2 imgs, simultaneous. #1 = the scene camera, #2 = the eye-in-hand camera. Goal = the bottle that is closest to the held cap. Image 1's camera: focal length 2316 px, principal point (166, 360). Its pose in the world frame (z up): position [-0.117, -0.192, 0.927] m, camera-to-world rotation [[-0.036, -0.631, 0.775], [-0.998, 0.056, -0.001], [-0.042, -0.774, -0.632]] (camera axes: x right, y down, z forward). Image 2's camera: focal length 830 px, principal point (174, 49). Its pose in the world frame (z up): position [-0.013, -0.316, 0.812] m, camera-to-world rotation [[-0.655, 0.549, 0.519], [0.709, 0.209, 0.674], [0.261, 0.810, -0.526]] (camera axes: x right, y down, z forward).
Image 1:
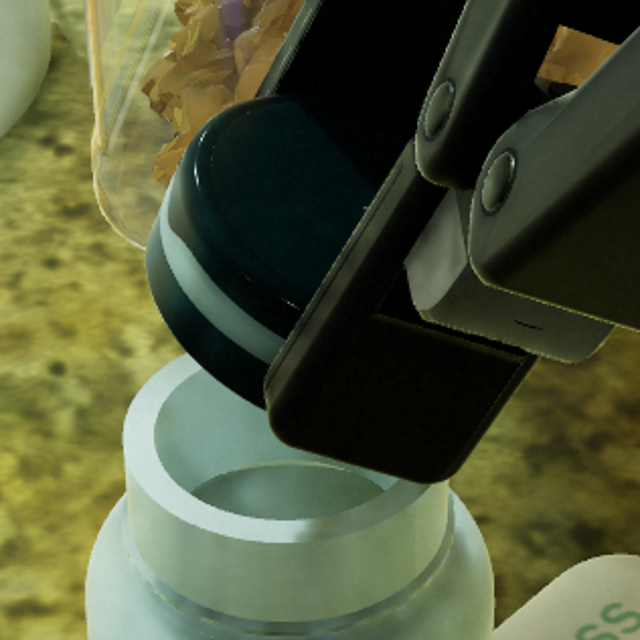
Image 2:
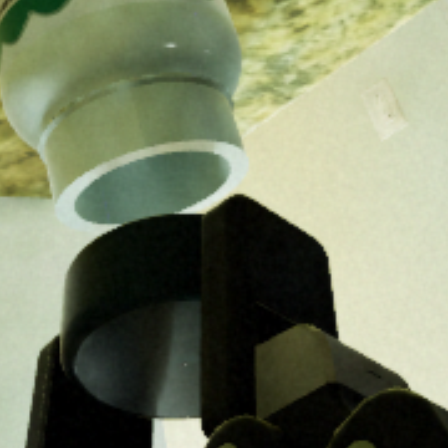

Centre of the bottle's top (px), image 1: (285, 429)
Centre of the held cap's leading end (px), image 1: (318, 306)
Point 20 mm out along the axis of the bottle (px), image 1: (284, 293)
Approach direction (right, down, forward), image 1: [0.04, 0.77, 0.63]
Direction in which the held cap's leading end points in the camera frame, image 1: [-0.32, 0.69, 0.65]
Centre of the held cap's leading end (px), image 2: (180, 286)
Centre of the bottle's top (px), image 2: (154, 191)
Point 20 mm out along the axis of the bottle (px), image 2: (181, 291)
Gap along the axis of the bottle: 20.5 mm
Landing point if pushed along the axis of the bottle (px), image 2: (151, 181)
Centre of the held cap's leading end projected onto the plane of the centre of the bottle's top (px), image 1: (318, 445)

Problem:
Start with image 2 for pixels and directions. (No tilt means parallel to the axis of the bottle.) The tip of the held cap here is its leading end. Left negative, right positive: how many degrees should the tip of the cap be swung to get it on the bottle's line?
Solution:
-10°

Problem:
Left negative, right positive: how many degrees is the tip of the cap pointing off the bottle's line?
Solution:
10°

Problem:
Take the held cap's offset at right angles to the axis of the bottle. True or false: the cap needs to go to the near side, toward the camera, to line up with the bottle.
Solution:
False

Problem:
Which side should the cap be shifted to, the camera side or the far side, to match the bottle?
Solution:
The far side, 4.8 mm.

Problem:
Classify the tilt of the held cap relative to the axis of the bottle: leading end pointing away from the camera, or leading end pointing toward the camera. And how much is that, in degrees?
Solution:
Away, 19°

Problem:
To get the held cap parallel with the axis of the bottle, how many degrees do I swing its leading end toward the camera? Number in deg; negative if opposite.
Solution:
19

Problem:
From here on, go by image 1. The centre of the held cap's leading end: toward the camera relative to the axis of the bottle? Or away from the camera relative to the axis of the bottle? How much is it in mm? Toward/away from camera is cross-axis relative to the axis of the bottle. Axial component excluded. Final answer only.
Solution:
Toward, 2.9 mm
